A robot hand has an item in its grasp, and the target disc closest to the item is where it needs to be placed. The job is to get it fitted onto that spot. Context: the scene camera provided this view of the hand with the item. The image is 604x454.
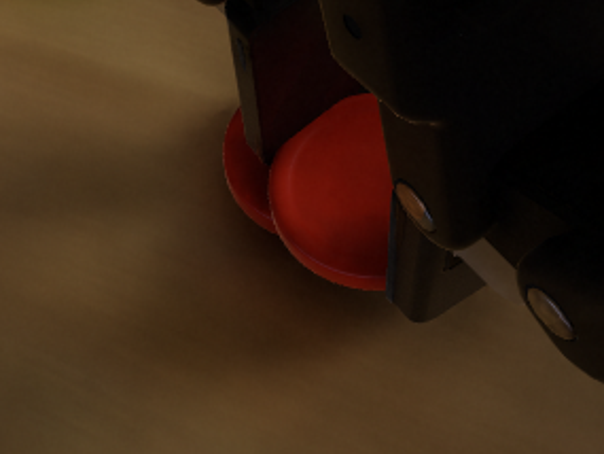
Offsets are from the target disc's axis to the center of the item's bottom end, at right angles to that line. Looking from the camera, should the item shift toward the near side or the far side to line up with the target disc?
Far side
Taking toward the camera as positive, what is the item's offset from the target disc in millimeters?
11.4 mm
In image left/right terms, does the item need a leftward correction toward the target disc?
Yes
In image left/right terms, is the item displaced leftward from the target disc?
No
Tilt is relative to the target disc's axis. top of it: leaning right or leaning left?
left
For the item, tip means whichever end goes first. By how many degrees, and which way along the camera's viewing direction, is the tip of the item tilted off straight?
2° away from the camera
